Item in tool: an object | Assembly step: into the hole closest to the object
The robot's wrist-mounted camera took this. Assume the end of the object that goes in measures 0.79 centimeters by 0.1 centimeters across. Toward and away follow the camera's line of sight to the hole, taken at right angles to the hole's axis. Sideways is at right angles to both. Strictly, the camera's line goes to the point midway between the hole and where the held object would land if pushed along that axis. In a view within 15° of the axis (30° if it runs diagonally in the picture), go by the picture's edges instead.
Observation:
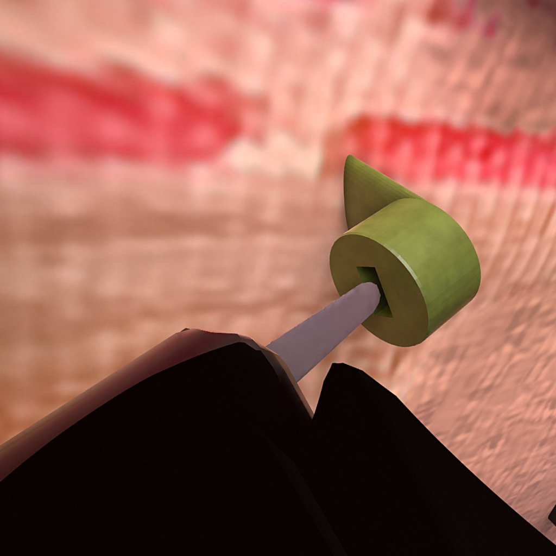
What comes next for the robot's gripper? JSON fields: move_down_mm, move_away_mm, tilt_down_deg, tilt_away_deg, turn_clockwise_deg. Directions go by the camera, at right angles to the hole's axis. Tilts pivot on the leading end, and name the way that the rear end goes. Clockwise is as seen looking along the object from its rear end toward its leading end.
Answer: {"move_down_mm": 0.0, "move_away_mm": 5.3, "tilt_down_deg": 0, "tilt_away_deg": -6, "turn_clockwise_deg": 6}

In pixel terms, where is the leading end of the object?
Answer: (378, 288)

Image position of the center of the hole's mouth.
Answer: (374, 292)

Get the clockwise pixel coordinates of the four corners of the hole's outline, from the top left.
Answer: (355, 265), (374, 267), (394, 319), (374, 315)

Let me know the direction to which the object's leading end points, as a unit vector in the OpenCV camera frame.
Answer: [0.79, -0.52, 0.32]

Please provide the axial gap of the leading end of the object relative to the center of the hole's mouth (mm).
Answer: 2 mm

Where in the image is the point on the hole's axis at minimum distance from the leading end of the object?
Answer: (367, 297)

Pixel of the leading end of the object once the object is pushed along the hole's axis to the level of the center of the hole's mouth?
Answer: (386, 283)

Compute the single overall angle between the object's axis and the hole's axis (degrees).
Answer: 6 degrees
